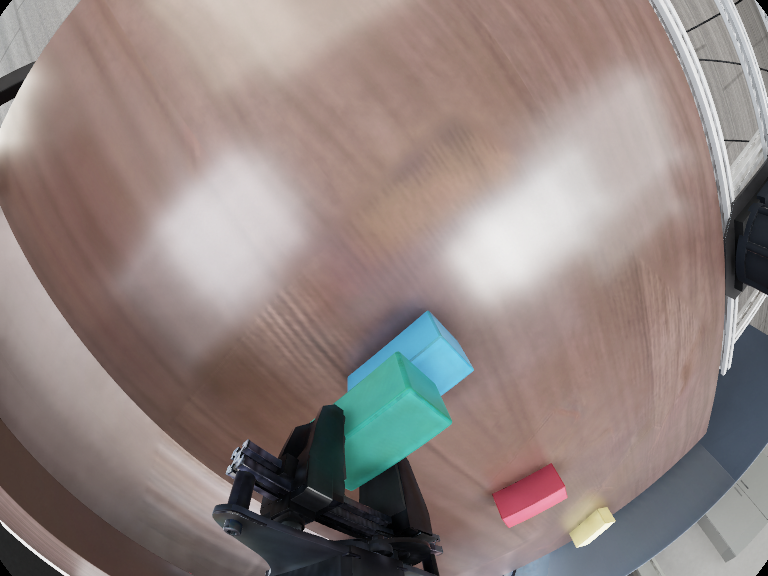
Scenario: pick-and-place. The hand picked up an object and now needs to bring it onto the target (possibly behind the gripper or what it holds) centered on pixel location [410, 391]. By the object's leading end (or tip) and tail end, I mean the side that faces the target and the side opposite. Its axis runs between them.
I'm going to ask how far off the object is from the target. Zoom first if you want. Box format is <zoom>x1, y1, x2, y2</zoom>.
<zoom>250, 210, 600, 560</zoom>
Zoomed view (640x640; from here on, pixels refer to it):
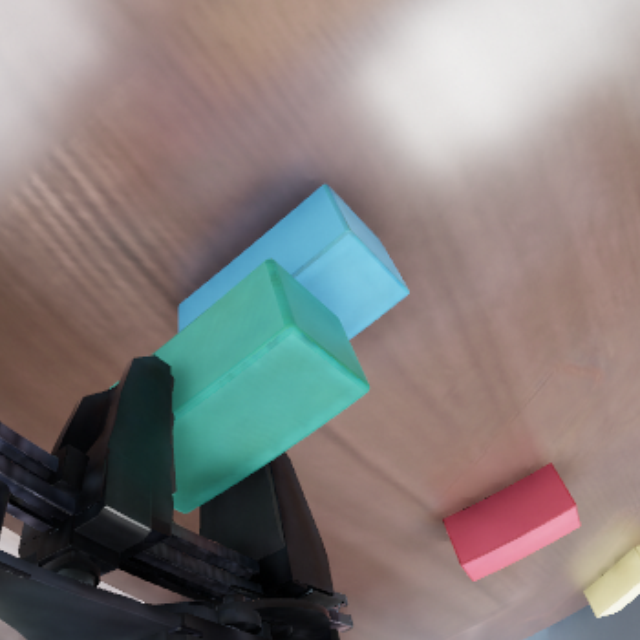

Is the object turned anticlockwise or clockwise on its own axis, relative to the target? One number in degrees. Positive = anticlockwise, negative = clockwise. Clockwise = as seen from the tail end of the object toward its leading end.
0.1

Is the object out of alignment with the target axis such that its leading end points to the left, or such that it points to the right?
Left

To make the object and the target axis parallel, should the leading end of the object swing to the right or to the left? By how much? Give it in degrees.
2.4° right

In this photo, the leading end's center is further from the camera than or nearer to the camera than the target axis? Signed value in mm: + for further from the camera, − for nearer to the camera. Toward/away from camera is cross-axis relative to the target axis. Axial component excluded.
2.2

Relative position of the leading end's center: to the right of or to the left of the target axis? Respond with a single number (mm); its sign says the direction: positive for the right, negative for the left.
-20.4
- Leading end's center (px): [220, 358]
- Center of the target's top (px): [294, 332]
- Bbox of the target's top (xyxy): [174, 228, 413, 415]
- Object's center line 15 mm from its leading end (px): [225, 396]
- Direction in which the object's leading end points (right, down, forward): [-0.13, -0.33, 0.94]
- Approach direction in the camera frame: [-0.09, -0.34, 0.93]
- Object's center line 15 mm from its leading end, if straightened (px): [223, 397]
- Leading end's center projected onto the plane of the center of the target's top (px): [219, 350]
